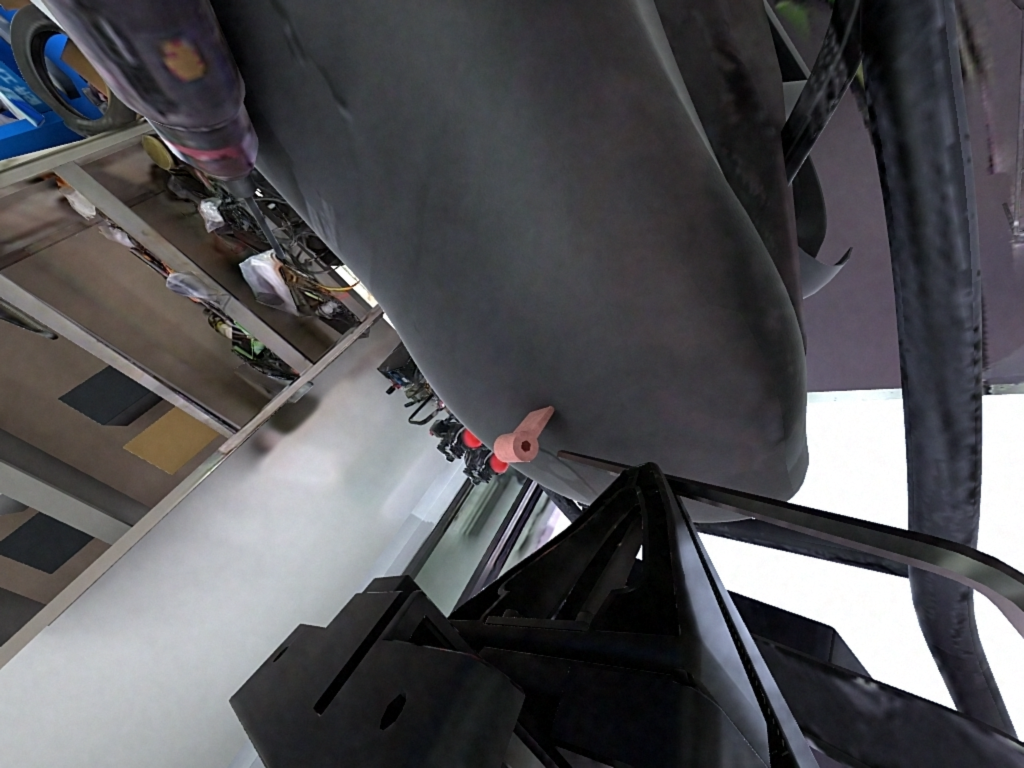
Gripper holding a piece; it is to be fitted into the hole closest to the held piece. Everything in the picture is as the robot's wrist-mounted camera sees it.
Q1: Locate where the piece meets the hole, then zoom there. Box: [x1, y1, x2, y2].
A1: [480, 370, 610, 500]
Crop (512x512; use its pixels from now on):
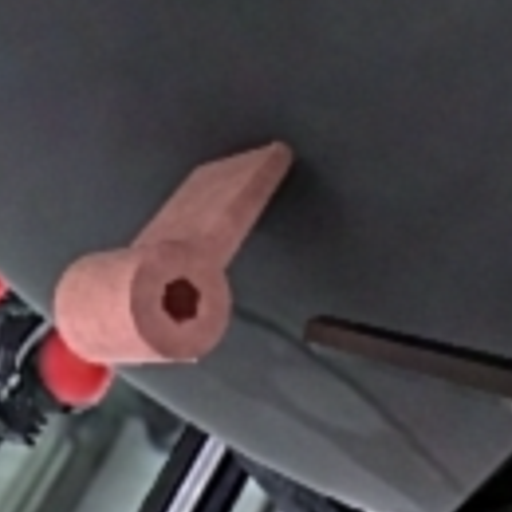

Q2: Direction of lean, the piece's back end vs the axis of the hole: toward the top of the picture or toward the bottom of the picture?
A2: down

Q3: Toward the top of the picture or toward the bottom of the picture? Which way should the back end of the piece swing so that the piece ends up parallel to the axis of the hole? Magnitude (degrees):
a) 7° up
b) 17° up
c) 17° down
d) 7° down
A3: a

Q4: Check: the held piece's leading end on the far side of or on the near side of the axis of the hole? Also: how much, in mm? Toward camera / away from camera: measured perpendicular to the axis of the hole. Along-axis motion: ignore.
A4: far side, 22.1 mm

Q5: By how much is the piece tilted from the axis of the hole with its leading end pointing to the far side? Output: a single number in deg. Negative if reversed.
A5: 14
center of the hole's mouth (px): (181, 300)
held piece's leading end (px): (319, 333)
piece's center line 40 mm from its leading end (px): (460, 371)
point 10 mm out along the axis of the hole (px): (220, 296)
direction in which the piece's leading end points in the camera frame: [-0.27, 0.09, 0.96]
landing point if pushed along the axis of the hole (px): (312, 333)
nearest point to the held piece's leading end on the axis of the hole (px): (187, 299)
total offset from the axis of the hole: 22.8 mm
